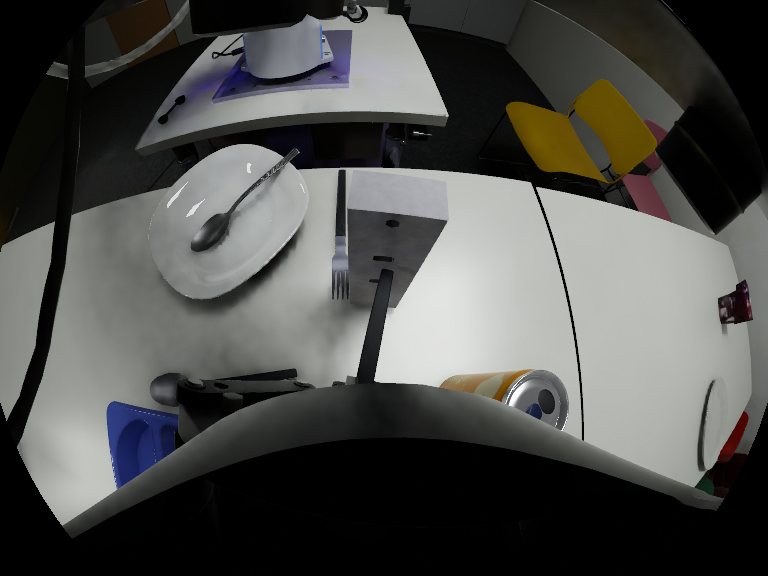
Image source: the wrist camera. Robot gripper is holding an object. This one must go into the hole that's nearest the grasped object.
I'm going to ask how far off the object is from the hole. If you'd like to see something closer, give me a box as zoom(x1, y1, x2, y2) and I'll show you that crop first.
zoom(350, 230, 450, 330)
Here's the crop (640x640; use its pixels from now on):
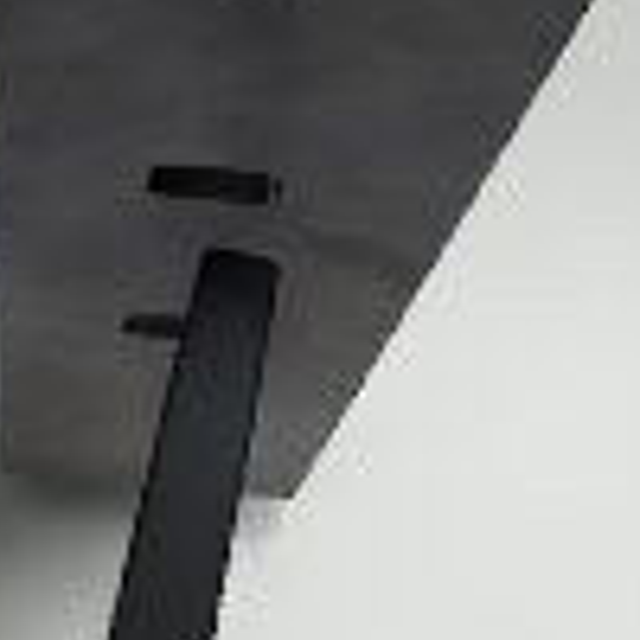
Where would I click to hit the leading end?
(242, 254)
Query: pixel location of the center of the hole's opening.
(215, 184)
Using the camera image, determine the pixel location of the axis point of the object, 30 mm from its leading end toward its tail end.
(186, 515)
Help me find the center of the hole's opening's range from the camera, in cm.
18.6 cm
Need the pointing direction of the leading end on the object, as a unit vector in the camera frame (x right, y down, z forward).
[0.19, -0.90, 0.39]
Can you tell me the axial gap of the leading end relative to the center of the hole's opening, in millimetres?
5.5 mm
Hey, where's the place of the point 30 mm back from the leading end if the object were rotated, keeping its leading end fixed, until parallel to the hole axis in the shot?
(226, 527)
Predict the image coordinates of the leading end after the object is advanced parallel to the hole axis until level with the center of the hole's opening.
(245, 207)
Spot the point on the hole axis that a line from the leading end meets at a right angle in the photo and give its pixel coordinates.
(212, 231)
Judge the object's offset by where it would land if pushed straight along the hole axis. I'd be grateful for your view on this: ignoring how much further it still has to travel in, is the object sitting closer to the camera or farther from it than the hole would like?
farther
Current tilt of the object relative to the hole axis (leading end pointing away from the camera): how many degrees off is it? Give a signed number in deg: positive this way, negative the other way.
4.3
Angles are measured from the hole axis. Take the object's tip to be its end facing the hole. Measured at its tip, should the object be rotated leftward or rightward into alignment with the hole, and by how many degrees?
Leftward, 7.8°
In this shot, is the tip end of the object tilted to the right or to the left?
It's tilted to the right.
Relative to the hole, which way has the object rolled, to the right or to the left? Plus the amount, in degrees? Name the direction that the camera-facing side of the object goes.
Hard to tell from this view: probably between 20.0 deg left and 13.0 deg right. A closer look or another angle would help.
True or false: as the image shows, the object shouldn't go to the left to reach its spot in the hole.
False
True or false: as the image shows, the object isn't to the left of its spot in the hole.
True
